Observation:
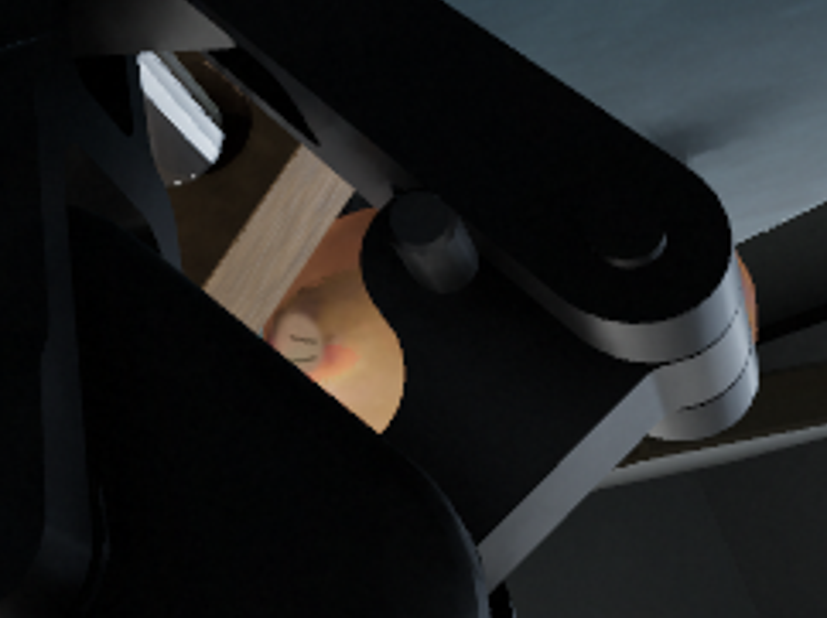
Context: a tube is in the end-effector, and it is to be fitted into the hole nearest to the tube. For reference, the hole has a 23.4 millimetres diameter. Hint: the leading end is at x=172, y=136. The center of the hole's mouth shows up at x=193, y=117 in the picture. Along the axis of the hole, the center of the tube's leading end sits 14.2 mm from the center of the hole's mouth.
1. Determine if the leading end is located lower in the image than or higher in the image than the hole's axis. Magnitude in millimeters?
lower, 7 mm
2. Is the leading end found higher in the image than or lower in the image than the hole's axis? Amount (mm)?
lower, 7 mm
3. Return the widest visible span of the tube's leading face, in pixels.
105 px
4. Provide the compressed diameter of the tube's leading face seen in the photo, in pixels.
95 px
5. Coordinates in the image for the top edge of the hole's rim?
x=187, y=62
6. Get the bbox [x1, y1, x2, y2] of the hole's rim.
[135, 61, 252, 176]
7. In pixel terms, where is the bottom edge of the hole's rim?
x=198, y=175
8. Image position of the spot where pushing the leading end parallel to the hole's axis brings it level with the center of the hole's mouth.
x=188, y=154
